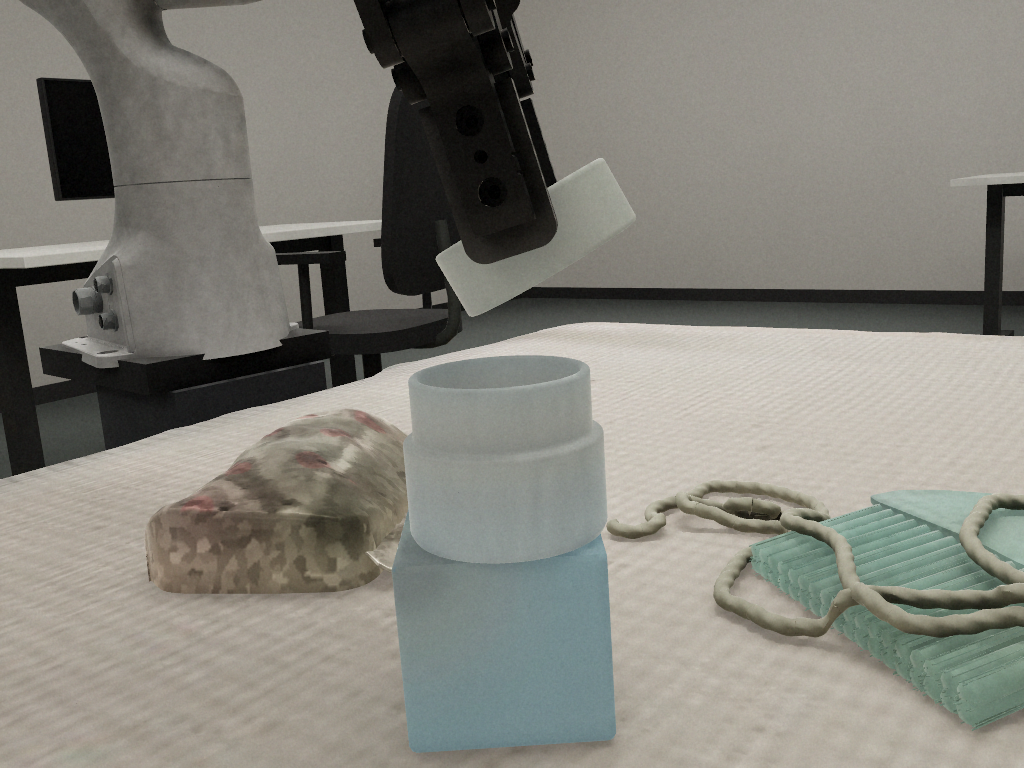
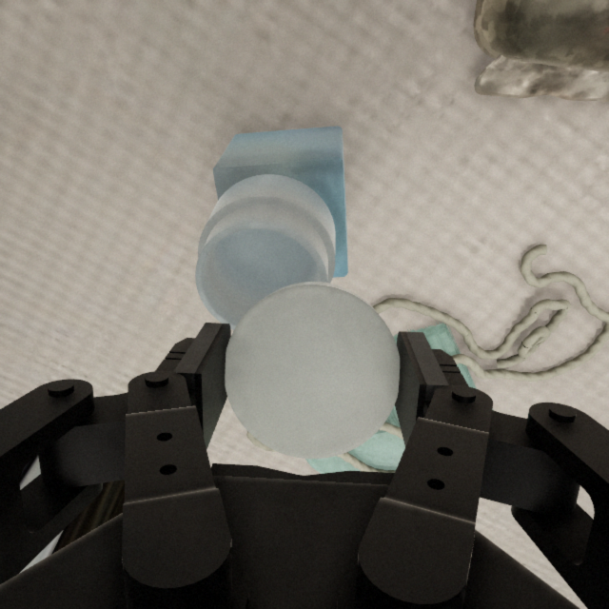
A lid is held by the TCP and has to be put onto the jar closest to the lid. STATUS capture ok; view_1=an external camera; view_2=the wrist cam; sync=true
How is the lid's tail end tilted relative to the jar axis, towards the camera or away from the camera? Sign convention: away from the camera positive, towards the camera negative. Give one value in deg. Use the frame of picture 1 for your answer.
2

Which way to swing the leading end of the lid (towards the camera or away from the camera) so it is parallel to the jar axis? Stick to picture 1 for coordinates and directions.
Away

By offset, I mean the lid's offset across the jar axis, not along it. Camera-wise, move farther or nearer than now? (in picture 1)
Nearer

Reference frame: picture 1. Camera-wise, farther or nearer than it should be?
Farther

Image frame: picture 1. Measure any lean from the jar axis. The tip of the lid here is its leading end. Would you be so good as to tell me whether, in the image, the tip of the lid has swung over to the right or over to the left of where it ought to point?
It has swung 27° over to the right.

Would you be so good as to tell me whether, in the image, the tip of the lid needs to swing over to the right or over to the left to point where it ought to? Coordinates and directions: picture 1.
It needs to swing 27° over to the left.
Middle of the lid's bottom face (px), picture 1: [552, 268]
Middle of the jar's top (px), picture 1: [498, 370]
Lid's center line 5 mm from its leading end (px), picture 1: [543, 251]
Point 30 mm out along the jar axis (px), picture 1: [490, 249]
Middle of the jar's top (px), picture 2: [260, 284]
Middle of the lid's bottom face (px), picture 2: [313, 360]
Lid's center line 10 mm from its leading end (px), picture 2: [312, 367]
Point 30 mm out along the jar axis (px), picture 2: [248, 336]
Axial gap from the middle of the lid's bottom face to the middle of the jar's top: 23 mm
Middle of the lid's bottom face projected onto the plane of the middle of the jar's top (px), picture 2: [315, 320]
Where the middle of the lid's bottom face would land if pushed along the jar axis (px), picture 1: [557, 354]
